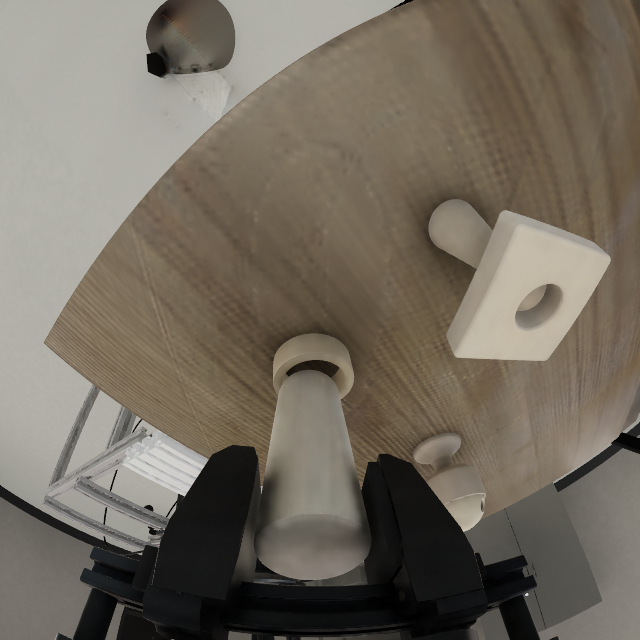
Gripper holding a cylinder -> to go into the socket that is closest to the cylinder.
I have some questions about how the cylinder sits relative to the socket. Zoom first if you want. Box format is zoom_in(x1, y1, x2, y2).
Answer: zoom_in(150, 250, 500, 600)
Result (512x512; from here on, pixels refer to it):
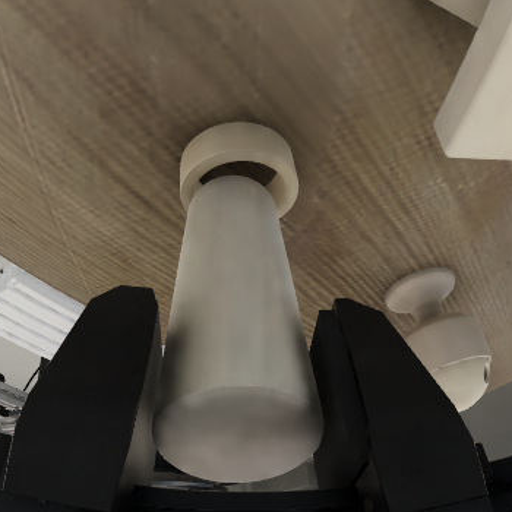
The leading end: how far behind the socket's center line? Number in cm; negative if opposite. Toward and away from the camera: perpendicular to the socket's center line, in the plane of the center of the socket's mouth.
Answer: 0.00
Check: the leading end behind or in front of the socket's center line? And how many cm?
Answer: 0.00 cm
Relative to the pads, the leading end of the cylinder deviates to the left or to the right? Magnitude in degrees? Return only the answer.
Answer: 2° left
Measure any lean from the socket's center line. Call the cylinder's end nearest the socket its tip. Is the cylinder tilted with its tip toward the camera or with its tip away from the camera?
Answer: It's tilted 24° with its tip away from the camera.
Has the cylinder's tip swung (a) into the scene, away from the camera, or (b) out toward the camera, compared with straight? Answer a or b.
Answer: a
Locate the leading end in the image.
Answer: (232, 216)
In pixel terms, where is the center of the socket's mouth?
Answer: (240, 196)
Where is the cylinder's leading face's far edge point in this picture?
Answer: (236, 253)
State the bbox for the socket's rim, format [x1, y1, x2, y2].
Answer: [192, 161, 286, 226]
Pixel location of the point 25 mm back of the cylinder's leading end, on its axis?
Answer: (234, 253)
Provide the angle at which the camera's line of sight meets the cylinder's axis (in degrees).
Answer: 26
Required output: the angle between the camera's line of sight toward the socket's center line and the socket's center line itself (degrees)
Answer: 47
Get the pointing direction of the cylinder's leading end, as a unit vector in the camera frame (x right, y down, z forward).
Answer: [-0.06, -0.20, 0.98]
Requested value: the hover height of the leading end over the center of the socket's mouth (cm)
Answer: 0.86
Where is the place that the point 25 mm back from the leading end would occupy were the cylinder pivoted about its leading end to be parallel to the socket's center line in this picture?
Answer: (237, 278)
